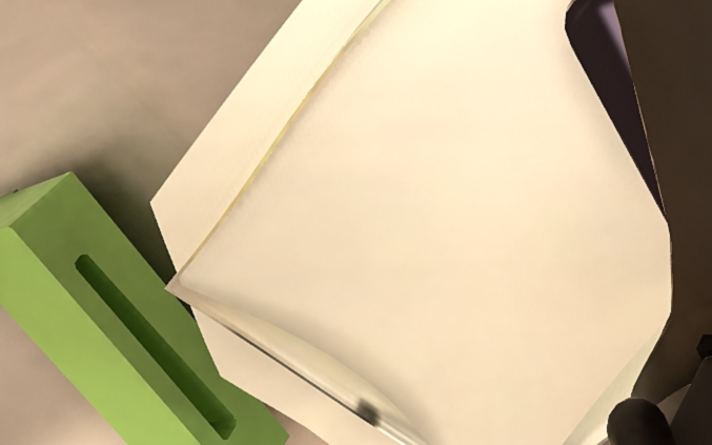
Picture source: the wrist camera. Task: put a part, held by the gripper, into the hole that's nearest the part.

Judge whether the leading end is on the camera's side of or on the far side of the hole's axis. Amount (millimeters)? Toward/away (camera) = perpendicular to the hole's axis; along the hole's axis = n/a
camera's side, 3.8 mm
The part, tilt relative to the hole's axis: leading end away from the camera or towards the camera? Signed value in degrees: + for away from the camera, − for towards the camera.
-3
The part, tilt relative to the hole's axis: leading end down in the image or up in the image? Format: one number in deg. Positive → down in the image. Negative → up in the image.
1
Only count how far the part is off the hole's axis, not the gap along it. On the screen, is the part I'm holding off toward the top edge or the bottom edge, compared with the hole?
top
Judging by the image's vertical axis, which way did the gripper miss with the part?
Up
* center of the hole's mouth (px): [160, 347]
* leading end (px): [629, 144]
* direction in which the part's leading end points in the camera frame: [-0.84, 0.26, 0.47]
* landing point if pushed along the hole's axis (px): [135, 277]
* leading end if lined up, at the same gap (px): [662, 243]
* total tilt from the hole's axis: 3 degrees
